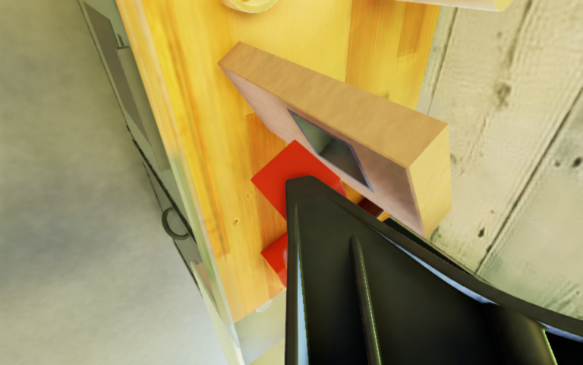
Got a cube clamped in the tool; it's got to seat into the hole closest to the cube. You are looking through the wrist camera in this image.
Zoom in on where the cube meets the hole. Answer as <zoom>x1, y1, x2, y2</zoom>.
<zoom>250, 90, 420, 260</zoom>
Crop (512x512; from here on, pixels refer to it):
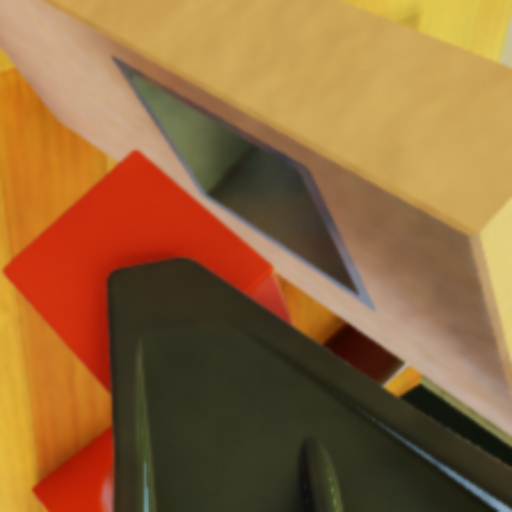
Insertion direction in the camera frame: [0.68, -0.73, 0.08]
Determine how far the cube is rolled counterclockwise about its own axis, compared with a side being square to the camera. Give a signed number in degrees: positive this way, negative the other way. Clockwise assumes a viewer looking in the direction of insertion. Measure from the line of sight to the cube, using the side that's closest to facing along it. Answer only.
29
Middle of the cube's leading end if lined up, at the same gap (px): [208, 223]
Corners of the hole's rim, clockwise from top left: [126, 70], [298, 170], [361, 297], [206, 194]
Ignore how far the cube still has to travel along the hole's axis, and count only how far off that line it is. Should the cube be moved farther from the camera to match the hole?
No
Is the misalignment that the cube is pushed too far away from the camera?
Yes
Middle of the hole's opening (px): [244, 184]
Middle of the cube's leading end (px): [222, 248]
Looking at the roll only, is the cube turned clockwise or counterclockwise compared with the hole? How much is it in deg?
8° clockwise
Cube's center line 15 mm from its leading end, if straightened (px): [157, 318]
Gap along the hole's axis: 8.0 mm
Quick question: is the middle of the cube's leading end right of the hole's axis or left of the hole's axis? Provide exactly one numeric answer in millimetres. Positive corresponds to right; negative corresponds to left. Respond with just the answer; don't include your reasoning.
4.2
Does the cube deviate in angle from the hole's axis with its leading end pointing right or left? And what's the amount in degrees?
5° right
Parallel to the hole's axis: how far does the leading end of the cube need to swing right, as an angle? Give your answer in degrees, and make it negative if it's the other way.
-5
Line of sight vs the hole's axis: 76°
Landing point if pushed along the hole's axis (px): [256, 212]
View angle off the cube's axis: 79°
